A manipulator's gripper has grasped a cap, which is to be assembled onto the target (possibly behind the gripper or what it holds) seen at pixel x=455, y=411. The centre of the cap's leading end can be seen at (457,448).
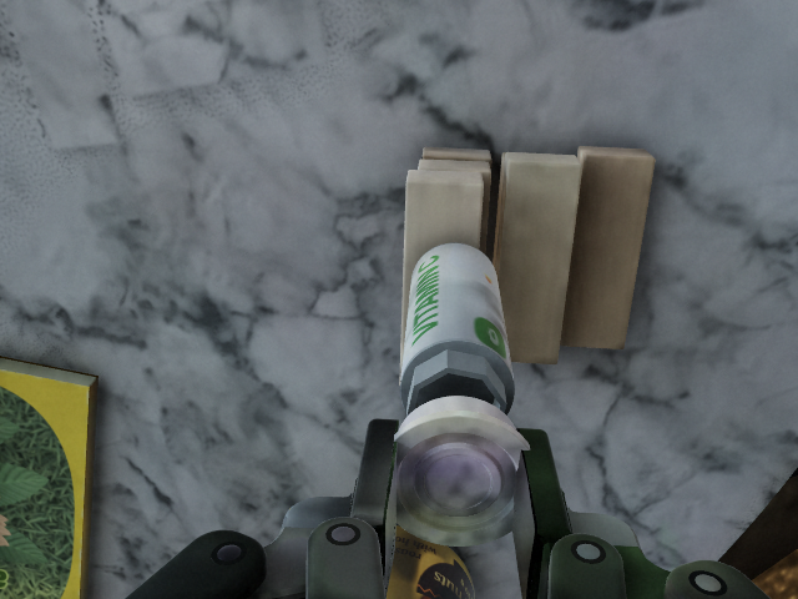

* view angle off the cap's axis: 36°
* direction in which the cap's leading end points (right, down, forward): [0.06, -0.43, 0.90]
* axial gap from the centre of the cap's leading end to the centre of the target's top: 7 mm
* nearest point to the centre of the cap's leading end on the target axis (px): (456,428)
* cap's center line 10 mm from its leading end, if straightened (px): (457,474)
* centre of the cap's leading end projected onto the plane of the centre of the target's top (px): (456,430)

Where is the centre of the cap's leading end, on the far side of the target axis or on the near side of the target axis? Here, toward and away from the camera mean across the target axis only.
far side

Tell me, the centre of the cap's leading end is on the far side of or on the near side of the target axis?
far side

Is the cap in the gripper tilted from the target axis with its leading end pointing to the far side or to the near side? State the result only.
near side

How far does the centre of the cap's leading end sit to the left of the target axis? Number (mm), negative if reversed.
0
